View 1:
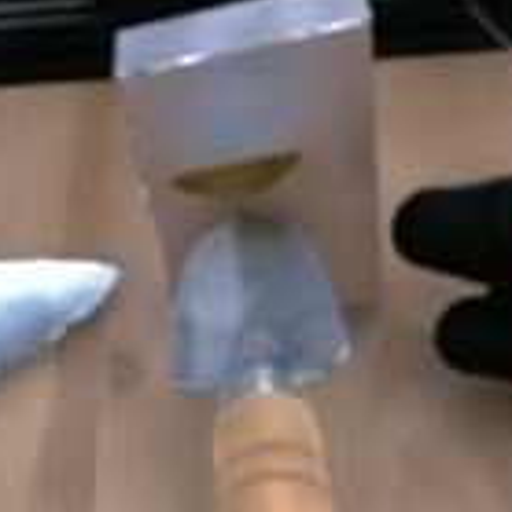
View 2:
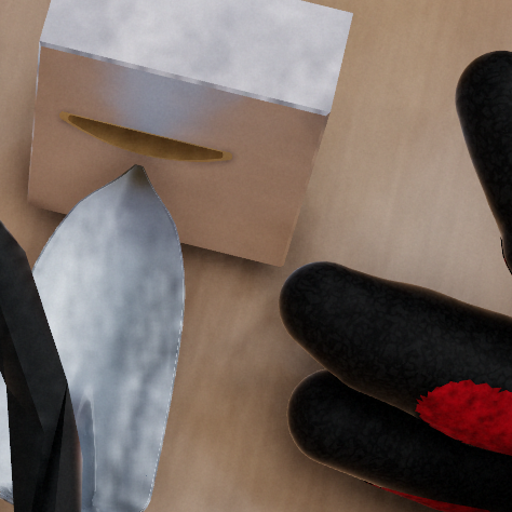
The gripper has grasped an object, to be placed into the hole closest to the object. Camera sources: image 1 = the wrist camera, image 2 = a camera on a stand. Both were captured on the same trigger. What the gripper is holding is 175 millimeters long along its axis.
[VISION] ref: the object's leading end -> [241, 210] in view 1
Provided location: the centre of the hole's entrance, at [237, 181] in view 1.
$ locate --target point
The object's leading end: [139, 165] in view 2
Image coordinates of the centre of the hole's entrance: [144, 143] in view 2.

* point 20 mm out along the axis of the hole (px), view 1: [242, 231]
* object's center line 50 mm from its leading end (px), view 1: [253, 331]
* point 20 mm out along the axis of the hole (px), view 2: [118, 242]
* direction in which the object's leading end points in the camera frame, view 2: [0.20, -0.84, 0.50]
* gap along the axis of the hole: 1 mm
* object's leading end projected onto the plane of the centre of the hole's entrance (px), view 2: [140, 158]
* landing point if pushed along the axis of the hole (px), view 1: [240, 207]
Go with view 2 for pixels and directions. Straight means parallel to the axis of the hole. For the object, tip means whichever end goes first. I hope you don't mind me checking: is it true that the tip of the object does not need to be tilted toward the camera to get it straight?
No
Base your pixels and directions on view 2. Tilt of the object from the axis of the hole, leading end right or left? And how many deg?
0°
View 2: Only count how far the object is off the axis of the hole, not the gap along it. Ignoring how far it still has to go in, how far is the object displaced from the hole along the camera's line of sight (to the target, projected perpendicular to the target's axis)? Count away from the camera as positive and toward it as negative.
+6 mm
